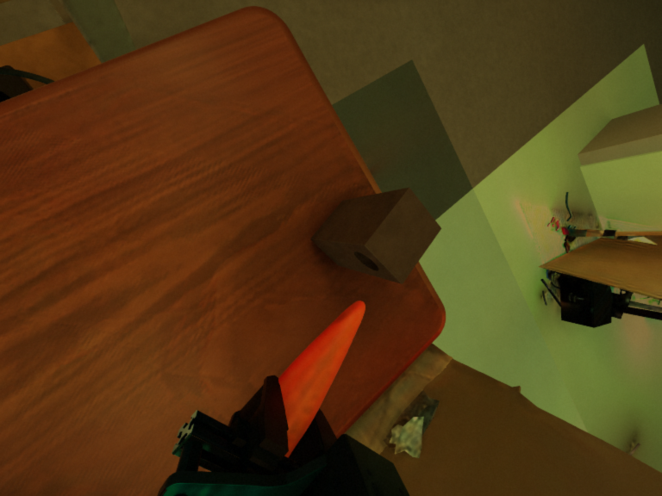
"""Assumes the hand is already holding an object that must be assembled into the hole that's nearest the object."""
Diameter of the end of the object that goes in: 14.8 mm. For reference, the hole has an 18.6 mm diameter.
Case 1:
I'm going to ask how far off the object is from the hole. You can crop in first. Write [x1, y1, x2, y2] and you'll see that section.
[280, 240, 440, 400]
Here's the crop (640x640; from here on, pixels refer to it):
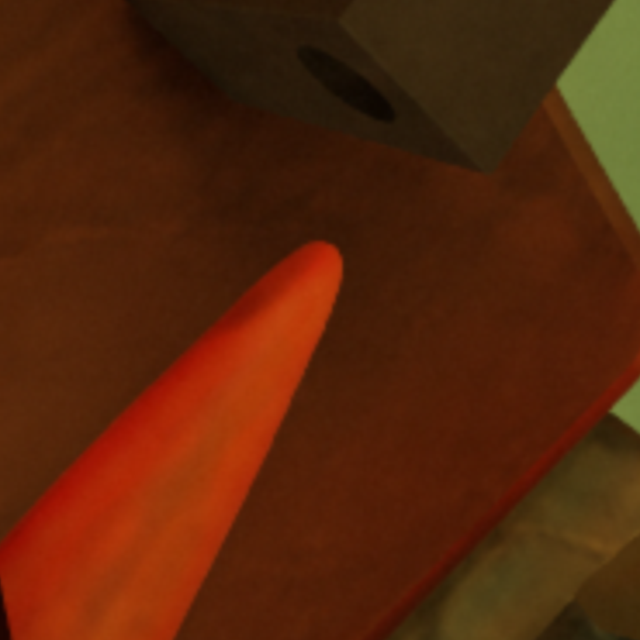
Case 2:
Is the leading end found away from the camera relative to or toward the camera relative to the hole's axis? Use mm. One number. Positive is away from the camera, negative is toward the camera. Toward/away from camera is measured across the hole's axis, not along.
-0.8
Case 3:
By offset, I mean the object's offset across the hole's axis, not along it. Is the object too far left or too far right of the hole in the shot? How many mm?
Right, 12.9 mm
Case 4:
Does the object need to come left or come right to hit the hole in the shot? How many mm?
Left, 12.9 mm
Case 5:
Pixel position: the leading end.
(333, 245)
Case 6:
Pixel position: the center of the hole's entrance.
(345, 84)
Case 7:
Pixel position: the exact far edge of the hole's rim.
(337, 97)
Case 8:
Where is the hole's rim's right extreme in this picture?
(394, 120)
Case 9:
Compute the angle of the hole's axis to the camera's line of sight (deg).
75
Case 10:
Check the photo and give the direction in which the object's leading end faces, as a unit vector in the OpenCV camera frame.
[0.61, -0.76, 0.24]
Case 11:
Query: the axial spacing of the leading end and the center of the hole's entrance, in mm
21.2
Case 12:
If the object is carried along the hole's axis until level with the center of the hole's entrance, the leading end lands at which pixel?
(415, 134)
